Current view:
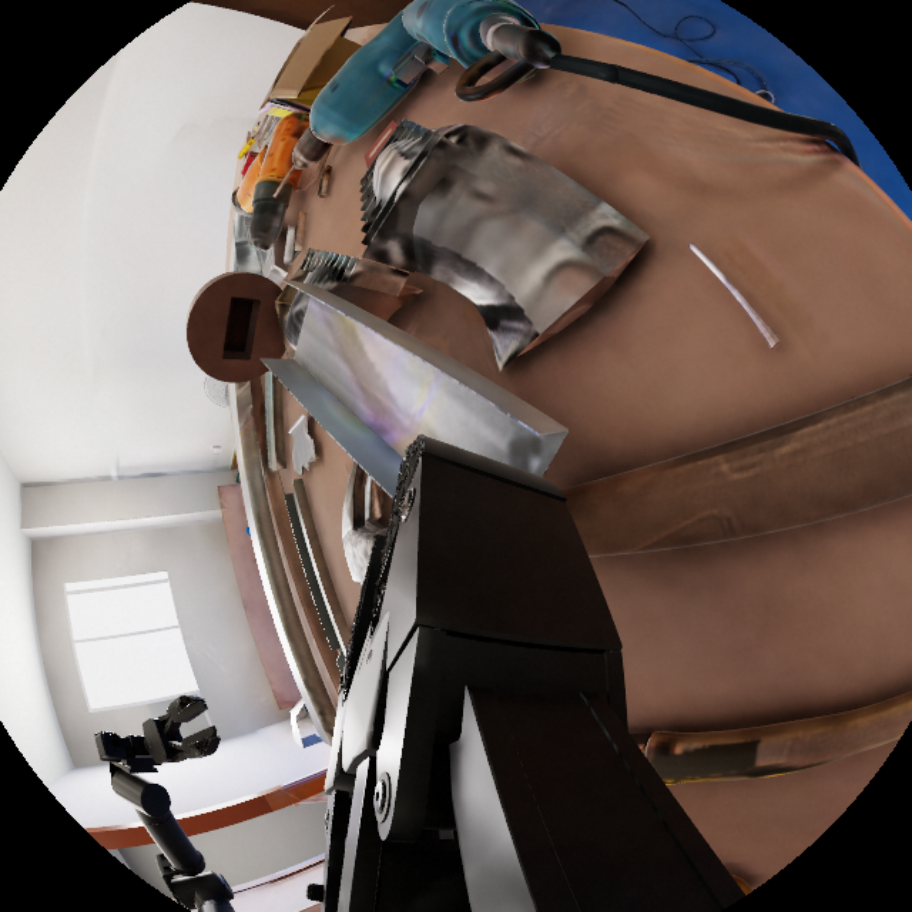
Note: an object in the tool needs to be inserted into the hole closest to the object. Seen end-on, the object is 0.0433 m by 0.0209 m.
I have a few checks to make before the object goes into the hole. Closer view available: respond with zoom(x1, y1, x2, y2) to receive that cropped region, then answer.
zoom(140, 200, 480, 540)
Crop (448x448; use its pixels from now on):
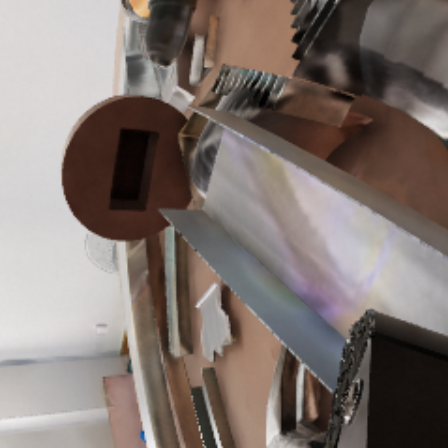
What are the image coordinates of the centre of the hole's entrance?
(133, 170)
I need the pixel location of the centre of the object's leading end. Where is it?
(193, 160)
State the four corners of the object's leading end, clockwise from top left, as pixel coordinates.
(184, 104), (231, 112), (203, 211), (158, 210)
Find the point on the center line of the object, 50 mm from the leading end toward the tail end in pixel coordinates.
(252, 205)
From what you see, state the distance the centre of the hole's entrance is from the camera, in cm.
27.2 cm
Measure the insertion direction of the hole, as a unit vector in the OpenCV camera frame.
[-0.64, -0.47, 0.60]
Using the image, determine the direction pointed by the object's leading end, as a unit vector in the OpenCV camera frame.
[-0.70, -0.55, 0.46]
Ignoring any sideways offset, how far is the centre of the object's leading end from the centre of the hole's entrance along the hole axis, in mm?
Hard to tell from nearly end-on: about 52 to 80 mm. A side view would settle it.
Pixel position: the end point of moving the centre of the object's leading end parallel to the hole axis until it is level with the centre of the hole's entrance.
(157, 137)
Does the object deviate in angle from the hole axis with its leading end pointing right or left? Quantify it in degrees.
Left, 5.2°
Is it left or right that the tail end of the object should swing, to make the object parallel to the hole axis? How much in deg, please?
Left, 5.2°
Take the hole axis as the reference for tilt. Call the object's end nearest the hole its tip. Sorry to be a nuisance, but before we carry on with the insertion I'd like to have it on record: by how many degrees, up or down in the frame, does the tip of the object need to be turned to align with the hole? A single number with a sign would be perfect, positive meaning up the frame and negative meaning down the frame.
-8.6°
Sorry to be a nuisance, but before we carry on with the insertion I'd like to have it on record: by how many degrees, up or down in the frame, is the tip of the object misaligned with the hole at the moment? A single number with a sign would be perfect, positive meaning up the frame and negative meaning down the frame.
+8.6°
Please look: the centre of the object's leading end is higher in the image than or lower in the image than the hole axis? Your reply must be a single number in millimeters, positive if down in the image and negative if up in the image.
-13.8
